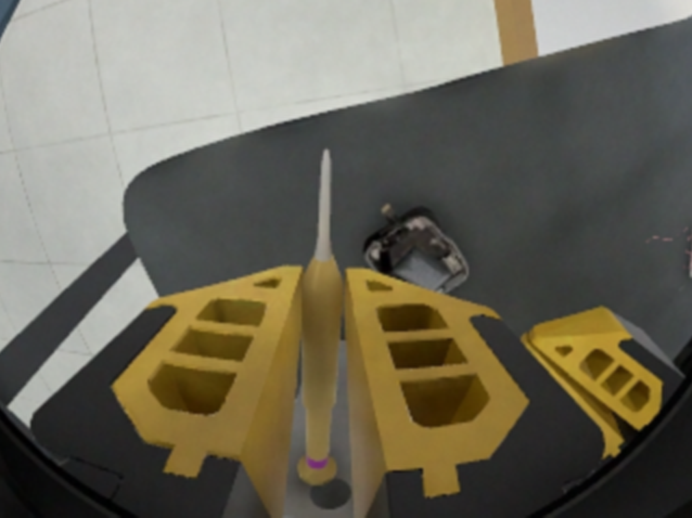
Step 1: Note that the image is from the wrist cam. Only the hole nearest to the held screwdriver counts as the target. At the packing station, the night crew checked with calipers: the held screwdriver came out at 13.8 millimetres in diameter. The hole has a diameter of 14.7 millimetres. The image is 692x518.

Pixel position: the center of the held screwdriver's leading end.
(316, 471)

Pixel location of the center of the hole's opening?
(330, 493)

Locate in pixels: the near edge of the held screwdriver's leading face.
(321, 485)

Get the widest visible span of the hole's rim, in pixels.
42 px

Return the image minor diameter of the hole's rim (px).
31 px

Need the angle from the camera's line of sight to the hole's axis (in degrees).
29 degrees

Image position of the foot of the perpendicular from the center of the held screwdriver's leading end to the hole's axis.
(329, 489)

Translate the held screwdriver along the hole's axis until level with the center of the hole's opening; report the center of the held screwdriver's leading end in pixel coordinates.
(318, 475)

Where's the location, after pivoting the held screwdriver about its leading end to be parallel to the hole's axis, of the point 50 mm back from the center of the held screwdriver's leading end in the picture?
(290, 390)

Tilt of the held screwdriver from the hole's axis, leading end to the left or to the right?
Left

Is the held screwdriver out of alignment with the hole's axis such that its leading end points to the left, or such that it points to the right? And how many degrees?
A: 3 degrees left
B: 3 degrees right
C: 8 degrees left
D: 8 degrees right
C

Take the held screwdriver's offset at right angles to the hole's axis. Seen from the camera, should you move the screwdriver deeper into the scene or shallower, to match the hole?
Shallower

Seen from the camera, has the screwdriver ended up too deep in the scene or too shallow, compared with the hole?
Too deep

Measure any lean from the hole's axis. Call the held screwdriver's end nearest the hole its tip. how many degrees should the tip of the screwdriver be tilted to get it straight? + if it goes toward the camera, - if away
+6°

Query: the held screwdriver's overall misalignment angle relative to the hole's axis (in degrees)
11 degrees
